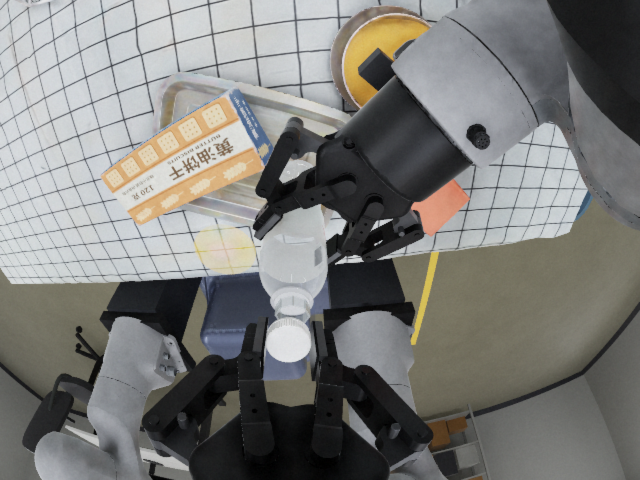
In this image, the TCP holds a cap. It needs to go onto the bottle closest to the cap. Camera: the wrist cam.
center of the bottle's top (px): (292, 315)
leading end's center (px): (288, 335)
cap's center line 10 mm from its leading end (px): (288, 343)
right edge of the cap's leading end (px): (310, 336)
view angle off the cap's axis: 32°
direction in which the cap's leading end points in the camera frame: [-0.09, -0.24, 0.97]
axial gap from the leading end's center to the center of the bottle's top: 11.9 mm
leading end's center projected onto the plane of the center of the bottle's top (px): (289, 321)
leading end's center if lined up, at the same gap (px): (292, 329)
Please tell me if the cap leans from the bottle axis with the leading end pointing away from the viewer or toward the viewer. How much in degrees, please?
24° away
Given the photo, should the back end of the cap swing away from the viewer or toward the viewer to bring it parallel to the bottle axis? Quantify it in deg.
24° away
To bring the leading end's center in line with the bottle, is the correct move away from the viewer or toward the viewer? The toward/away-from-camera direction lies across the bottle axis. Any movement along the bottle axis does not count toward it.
toward
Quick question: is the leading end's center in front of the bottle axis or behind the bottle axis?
behind
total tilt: 24°
